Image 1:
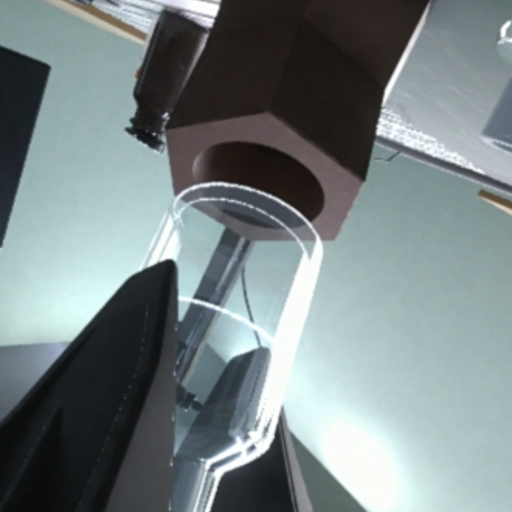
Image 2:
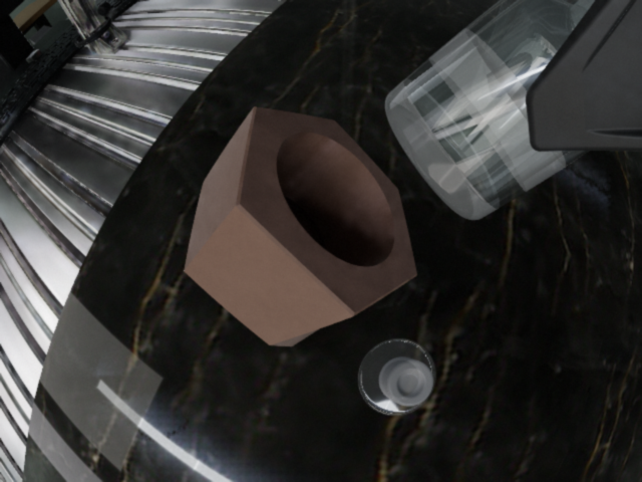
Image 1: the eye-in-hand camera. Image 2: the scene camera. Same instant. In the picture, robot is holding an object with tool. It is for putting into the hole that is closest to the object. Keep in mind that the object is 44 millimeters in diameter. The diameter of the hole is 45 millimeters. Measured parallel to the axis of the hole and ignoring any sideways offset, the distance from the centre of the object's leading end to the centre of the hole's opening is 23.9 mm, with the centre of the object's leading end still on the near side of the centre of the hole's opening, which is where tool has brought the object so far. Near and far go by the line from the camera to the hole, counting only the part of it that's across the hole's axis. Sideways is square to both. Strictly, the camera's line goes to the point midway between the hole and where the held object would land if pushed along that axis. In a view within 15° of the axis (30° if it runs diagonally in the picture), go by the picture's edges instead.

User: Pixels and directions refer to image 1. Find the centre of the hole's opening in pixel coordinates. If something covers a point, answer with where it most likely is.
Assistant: [257, 190]
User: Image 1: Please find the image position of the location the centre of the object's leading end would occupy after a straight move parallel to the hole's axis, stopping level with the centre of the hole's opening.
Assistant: [269, 164]
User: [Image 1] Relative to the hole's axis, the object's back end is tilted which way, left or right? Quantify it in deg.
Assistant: left, 1°
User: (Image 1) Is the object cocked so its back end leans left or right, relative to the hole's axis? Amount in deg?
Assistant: left, 1°
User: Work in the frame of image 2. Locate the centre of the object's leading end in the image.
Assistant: [432, 157]
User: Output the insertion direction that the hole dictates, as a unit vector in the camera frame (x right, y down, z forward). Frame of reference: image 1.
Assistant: [0.29, -0.86, 0.42]
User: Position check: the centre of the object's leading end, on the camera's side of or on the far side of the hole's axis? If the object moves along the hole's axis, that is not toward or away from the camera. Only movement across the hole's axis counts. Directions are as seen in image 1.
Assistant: camera's side
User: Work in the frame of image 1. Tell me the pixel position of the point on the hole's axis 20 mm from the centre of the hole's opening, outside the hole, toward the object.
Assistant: [239, 240]
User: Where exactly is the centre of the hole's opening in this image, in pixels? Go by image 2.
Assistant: [343, 193]
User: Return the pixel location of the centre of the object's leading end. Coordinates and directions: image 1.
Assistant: [247, 229]
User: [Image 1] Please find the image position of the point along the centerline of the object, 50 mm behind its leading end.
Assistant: [182, 404]
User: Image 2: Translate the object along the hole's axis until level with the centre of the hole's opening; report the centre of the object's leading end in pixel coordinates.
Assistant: [373, 198]
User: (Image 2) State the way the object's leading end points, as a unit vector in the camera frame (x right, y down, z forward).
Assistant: [-0.62, 0.44, 0.65]
